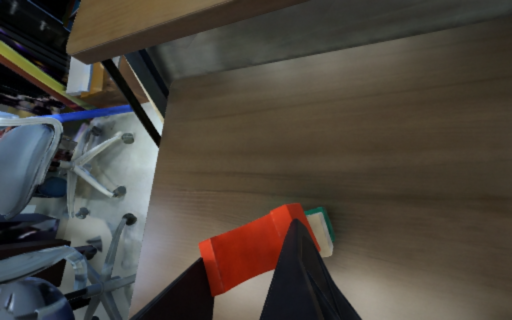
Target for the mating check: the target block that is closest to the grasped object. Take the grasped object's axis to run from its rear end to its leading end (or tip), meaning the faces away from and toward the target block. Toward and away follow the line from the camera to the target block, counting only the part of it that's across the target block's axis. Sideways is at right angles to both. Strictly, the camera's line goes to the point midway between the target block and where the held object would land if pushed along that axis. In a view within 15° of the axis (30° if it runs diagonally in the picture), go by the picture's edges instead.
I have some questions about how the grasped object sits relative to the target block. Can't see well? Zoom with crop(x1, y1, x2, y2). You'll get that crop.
crop(190, 140, 370, 320)
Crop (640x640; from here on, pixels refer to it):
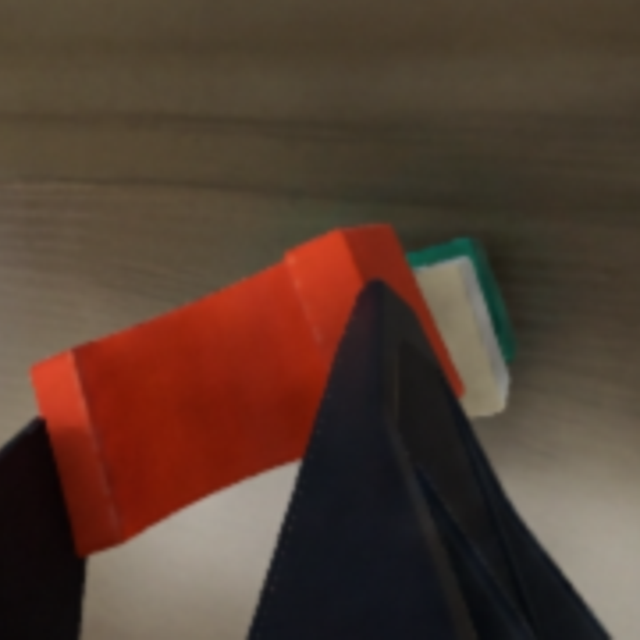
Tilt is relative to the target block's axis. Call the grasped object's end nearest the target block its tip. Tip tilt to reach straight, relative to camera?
4° away from the camera.
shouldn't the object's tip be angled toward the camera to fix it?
no
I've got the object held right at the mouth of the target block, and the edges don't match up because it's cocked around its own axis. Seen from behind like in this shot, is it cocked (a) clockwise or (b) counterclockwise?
b
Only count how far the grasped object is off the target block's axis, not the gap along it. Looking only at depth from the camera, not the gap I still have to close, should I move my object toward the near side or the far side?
Toward the near side.
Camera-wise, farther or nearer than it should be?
Farther
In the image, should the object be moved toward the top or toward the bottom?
Bottom
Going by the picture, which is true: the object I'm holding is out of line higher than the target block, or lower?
higher
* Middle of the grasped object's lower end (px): x=276, y=361
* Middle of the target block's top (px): x=335, y=365
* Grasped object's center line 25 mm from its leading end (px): x=211, y=390
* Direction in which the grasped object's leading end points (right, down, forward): [0.44, 0.17, 0.88]
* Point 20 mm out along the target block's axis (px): x=307, y=381
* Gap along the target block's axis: 25.9 mm
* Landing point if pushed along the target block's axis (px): x=317, y=344
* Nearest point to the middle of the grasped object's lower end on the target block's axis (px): x=298, y=387
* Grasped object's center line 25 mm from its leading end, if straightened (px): x=221, y=385
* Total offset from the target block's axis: 5.6 mm
